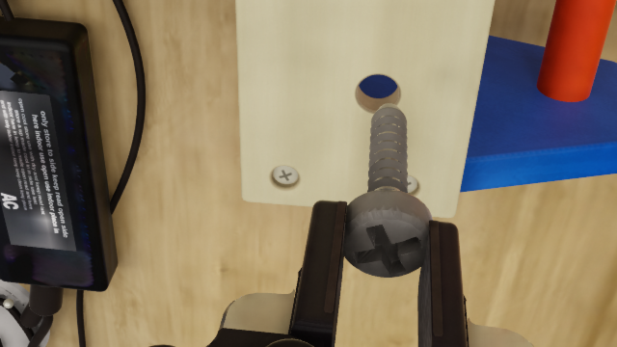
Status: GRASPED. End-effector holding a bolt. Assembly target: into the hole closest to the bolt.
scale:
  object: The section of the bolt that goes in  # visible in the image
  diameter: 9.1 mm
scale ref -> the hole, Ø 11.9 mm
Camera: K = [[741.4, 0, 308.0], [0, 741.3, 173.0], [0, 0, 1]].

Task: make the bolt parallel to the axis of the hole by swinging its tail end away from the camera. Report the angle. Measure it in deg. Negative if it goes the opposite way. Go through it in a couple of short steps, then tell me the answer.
Leading end at (389, 112)
50 mm back along its center line: (386, 250)
If it were straight, that would be at (387, 237)
The difference has a component of 13.6 px away from the camera
At about 3.7 px/mm, that's 13.6 / 3.7 = 3.7 mm
Its tail end leans asin(3.7 / 50) = 4° that way, so its leading end points toward the camera
Answer: -4

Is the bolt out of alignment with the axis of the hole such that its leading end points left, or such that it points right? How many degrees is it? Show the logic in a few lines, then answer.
Leading end at (389, 112)
50 mm back along its center line: (386, 250)
If it were straight, that would be at (387, 237)
The difference has a component of 0.5 px left
At about 4.89 px/mm, that's 0.5 / 4.89 = 0.1 mm
Its tail end leans asin(0.1 / 50) = 0° that way
Answer: 0°

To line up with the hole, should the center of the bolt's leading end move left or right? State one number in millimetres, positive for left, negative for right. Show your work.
Leading end at (389, 112), hole at (377, 94)
Gap along the axis ≈ 20.9 mm
Pushed straight in, it lands at (389, 74)
Its miss has a component of 11.2 px right
Scale that way ≈ 3.53 px/mm
Offset = 11.2 / 3.53 = 3.2 mm
Answer: 3.2

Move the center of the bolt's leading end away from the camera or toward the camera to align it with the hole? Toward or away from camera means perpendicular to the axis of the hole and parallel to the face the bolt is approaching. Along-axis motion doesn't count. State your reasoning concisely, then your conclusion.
Leading end at (389, 112), hole at (377, 94)
Gap along the axis ≈ 20.9 mm
Pushed straight in, it lands at (389, 74)
Its miss has a component of 20.3 px toward the camera
Scale that way ≈ 3.11 px/mm
Offset = 20.3 / 3.11 = 6.5 mm
Answer: Away
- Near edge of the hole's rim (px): (378, 75)
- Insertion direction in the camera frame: [0.10, -0.58, 0.81]
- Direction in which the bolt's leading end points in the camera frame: [0.09, -0.64, 0.77]
